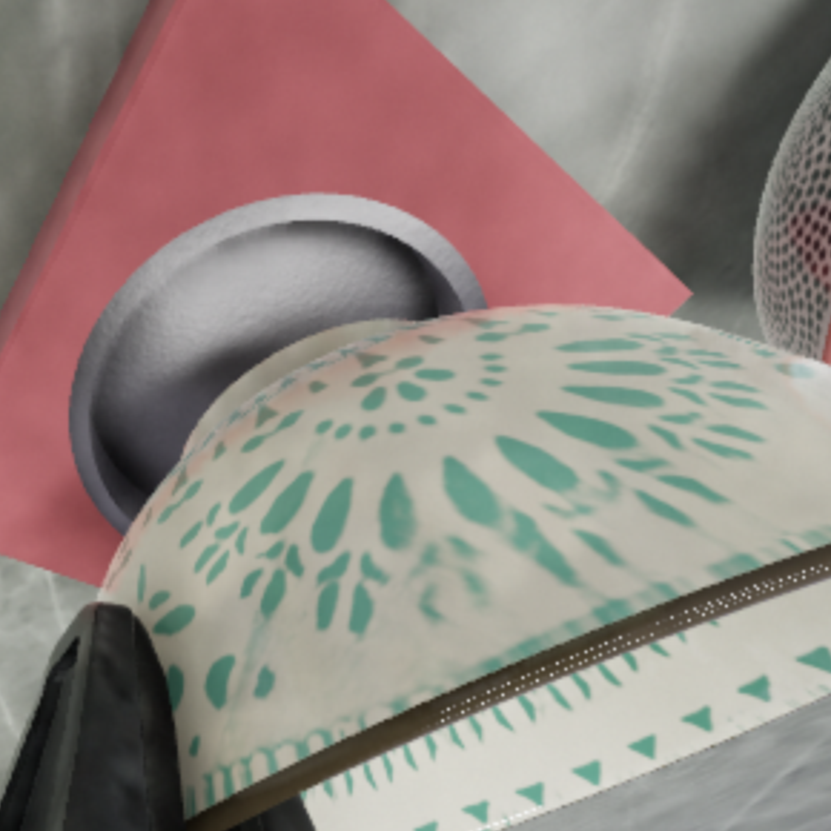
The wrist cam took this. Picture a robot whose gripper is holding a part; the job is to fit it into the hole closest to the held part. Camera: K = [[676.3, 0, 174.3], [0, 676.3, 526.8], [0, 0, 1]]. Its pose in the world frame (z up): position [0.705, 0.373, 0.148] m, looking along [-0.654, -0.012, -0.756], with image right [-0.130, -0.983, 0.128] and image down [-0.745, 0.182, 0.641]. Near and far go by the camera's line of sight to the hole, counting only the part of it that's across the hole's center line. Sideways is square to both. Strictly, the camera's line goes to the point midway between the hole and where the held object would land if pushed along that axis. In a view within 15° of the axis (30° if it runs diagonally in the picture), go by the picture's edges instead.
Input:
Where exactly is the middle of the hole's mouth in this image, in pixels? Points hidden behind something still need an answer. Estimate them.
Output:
[283, 423]
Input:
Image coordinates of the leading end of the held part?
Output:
[320, 442]
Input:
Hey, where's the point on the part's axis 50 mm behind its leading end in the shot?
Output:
[465, 704]
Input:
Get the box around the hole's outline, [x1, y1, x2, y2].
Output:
[89, 219, 472, 564]
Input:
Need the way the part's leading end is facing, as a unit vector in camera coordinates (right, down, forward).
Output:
[-0.28, -0.79, 0.55]
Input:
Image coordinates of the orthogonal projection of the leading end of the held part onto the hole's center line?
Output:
[311, 482]
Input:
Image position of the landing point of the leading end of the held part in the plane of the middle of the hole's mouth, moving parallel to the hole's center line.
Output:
[289, 386]
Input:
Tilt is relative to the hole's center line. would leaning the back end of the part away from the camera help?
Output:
no
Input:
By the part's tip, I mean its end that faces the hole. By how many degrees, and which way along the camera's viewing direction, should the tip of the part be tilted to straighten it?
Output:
17° away from the camera
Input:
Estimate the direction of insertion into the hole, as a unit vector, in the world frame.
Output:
[0.00, 0.00, -1.00]
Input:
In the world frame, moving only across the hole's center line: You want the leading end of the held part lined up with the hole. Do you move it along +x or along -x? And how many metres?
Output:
-x, 0.0085 m
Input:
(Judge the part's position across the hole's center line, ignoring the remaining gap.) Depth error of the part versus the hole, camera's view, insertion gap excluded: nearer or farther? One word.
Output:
nearer
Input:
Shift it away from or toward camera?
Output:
Away
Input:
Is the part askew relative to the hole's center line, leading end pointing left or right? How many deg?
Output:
Left, 1°
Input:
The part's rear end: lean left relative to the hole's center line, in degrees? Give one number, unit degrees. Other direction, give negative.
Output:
-1
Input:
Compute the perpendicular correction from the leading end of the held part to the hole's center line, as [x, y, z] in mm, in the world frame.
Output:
[-8.5, 1.6, 0.0]
